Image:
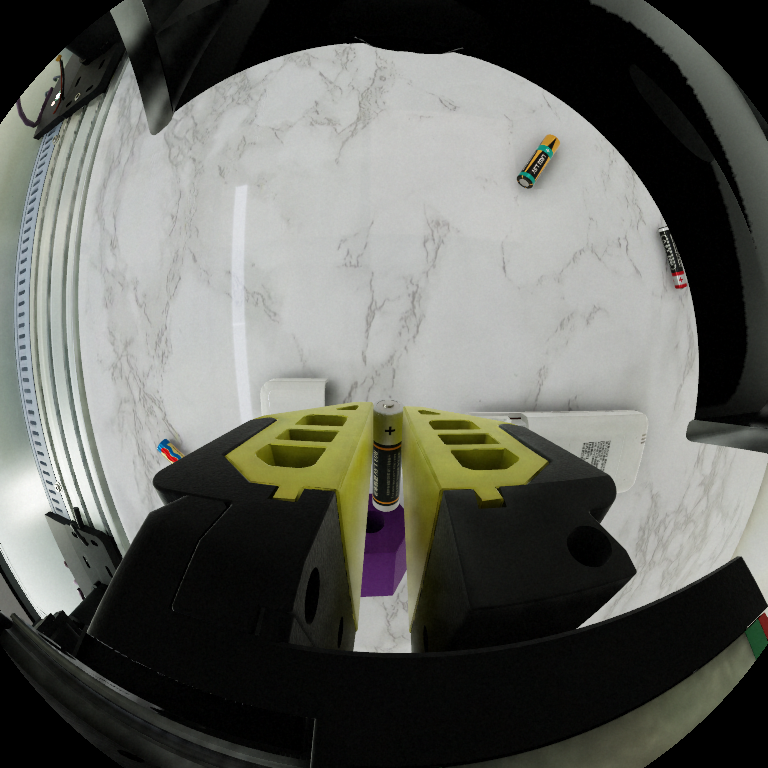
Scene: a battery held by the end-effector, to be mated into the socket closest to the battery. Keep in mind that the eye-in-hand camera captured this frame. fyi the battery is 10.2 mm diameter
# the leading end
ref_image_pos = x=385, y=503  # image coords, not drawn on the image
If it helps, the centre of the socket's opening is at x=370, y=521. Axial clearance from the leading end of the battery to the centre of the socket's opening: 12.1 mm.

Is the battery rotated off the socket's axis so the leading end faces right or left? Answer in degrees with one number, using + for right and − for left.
-1

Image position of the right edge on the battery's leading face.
x=399, y=502

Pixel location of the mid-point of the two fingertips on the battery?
x=388, y=414

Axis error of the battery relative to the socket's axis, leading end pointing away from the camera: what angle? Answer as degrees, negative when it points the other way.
-5

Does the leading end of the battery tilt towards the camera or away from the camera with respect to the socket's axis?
towards

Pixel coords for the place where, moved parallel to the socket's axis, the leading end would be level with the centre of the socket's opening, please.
x=385, y=520

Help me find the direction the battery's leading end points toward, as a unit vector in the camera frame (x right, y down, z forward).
[-0.02, 0.90, 0.44]

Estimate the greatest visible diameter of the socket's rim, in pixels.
28 px

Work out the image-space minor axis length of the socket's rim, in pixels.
22 px

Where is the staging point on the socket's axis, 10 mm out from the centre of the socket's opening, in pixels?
x=370, y=507
